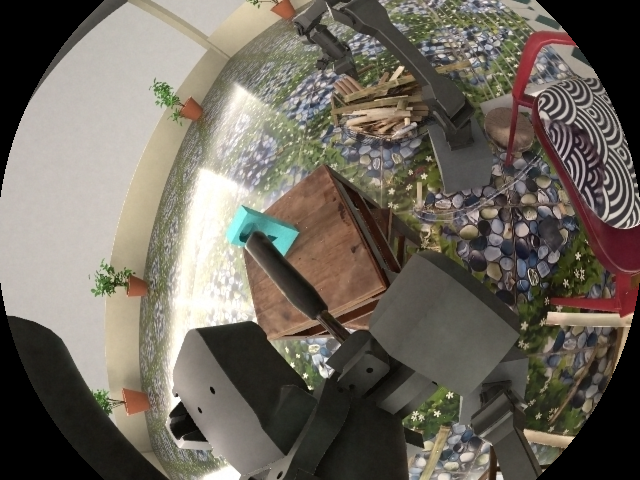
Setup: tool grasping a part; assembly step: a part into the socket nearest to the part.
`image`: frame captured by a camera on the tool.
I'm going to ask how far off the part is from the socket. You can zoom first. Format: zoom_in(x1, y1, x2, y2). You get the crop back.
zoom_in(210, 200, 310, 300)
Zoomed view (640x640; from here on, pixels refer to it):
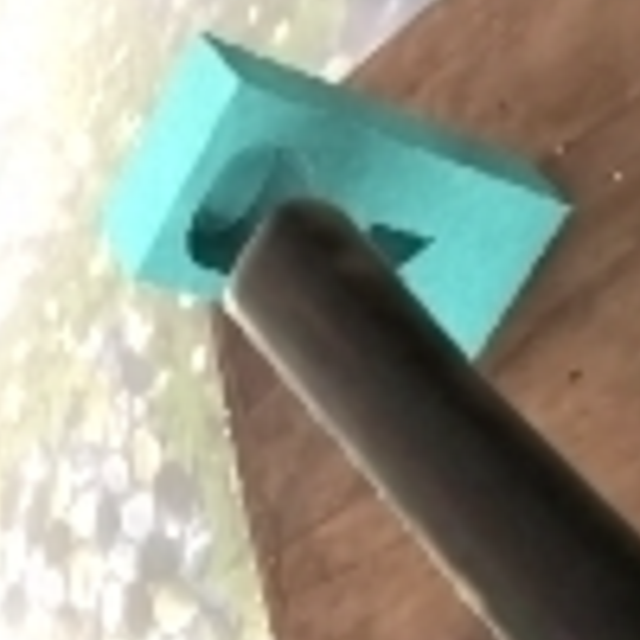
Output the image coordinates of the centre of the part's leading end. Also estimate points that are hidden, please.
(283, 256)
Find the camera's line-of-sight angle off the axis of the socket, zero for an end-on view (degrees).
40.0°
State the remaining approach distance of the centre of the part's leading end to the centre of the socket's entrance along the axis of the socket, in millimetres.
23.9 mm
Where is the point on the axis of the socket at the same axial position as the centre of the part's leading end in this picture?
(298, 274)
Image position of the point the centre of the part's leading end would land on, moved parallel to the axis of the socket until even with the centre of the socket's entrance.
(236, 193)
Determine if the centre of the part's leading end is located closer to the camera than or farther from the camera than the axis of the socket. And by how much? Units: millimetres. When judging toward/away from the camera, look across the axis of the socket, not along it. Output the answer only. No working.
closer, 5.9 mm
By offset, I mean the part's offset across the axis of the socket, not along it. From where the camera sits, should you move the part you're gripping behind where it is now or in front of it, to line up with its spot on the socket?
Behind
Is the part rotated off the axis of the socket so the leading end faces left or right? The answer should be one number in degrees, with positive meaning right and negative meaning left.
-1.8
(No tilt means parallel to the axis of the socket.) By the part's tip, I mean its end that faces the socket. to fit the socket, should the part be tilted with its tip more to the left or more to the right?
right
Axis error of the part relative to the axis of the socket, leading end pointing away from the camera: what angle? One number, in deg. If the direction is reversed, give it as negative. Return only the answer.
-1.4
